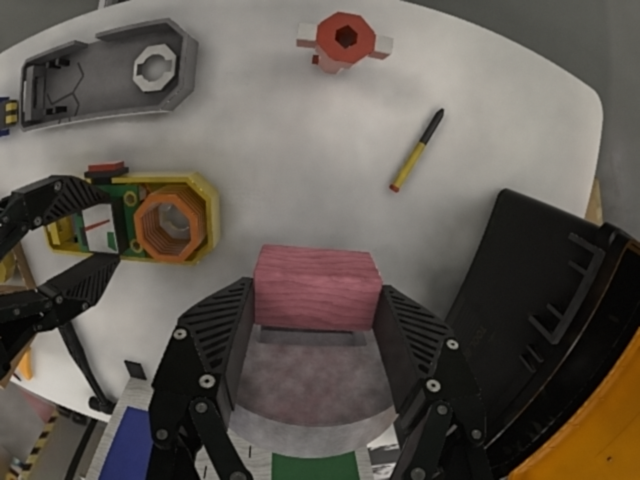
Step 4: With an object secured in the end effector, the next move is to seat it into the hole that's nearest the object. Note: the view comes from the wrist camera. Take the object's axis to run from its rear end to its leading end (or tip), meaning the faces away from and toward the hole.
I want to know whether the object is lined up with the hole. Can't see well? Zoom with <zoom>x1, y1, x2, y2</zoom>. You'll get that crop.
<zoom>190, 210, 400, 420</zoom>
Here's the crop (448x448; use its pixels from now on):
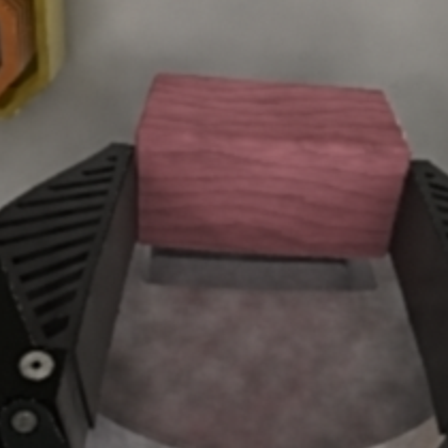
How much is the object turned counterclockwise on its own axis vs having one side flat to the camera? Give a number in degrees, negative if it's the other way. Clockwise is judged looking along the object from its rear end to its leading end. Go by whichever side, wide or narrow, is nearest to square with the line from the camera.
5
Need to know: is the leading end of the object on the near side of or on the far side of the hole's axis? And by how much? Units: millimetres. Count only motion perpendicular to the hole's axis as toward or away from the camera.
near side, 3.9 mm
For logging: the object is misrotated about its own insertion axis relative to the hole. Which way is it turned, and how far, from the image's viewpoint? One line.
clockwise 2 degrees
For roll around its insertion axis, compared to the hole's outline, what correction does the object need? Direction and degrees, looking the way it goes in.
Counterclockwise 2°
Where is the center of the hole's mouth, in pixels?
(258, 248)
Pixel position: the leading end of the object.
(261, 217)
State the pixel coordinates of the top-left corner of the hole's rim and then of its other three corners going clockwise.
(151, 207), (355, 216), (379, 290), (139, 283)
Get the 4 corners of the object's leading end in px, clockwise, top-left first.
(153, 174), (365, 188), (386, 261), (135, 248)
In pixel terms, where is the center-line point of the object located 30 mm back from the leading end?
(272, 121)
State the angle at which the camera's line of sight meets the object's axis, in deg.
53°
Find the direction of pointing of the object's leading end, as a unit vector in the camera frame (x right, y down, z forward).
[-0.10, 0.92, 0.38]
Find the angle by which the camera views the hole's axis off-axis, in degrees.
51°
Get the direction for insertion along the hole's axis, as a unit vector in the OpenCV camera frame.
[-0.11, 0.92, 0.37]
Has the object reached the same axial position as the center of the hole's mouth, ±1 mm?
no
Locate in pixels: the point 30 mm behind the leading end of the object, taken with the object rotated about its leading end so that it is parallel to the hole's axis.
(273, 121)
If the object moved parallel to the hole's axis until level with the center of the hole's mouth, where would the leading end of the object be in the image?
(256, 257)
